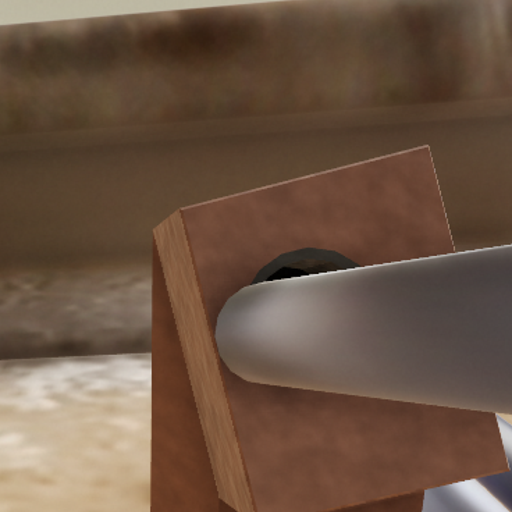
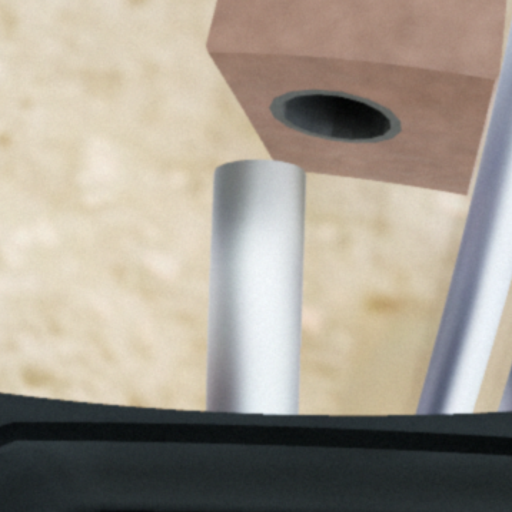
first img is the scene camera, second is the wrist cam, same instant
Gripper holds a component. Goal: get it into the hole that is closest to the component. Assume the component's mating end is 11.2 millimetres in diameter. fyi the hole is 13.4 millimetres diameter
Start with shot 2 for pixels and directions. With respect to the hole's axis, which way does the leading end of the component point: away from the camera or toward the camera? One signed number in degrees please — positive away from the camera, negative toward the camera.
-0.5
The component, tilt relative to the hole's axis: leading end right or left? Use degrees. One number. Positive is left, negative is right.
7.7
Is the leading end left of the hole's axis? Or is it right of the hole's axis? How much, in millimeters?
8 mm left
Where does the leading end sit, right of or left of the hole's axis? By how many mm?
8 mm left
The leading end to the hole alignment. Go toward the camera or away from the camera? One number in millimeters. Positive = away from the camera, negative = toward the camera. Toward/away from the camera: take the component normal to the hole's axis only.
-2
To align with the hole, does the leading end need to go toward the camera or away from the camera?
toward
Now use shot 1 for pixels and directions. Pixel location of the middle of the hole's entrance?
(311, 315)
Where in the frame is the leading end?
(264, 333)
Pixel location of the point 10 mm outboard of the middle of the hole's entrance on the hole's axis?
(343, 312)
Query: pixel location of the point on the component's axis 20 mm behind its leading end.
(362, 332)
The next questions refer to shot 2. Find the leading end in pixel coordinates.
(260, 173)
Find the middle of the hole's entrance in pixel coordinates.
(335, 118)
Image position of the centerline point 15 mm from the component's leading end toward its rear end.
(255, 289)
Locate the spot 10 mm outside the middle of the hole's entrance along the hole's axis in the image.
(322, 191)
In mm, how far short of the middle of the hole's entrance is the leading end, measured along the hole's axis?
8 mm
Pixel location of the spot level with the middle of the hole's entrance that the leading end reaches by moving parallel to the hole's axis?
(271, 113)
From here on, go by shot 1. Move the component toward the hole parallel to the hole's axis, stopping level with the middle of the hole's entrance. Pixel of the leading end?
(244, 334)
